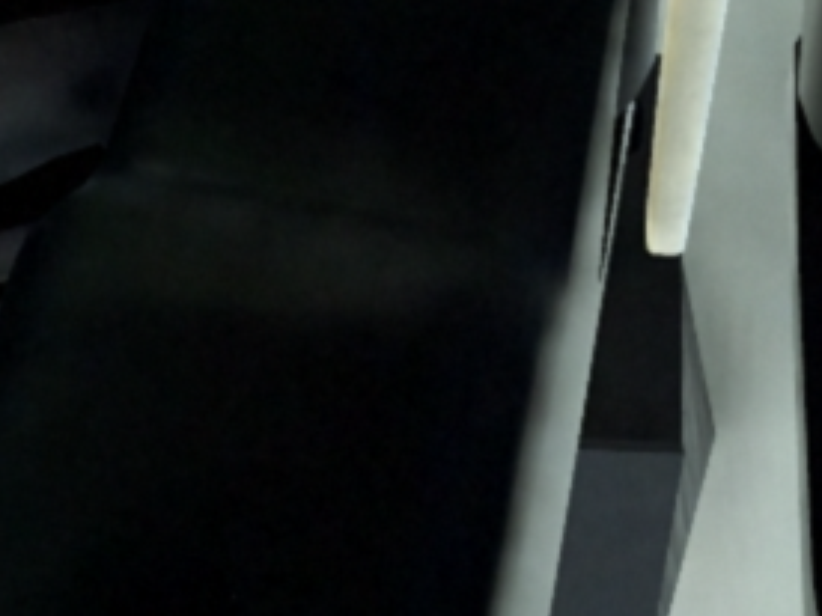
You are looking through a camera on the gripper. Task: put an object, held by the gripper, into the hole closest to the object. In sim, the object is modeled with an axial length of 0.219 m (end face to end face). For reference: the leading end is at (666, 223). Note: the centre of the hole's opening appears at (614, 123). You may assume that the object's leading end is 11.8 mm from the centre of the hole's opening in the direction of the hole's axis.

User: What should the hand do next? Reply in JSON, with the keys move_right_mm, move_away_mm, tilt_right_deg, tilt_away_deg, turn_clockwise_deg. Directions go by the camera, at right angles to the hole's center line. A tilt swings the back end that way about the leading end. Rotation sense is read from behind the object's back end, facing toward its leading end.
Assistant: {"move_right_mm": -5.6, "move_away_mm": 19.4, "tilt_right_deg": 1, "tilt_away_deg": 14, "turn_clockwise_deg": 0}

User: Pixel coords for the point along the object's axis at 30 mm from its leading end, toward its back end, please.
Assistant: (687, 53)

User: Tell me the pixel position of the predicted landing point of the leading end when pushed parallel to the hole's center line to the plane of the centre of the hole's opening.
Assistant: (653, 310)

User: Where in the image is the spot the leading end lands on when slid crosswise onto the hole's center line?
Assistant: (624, 37)
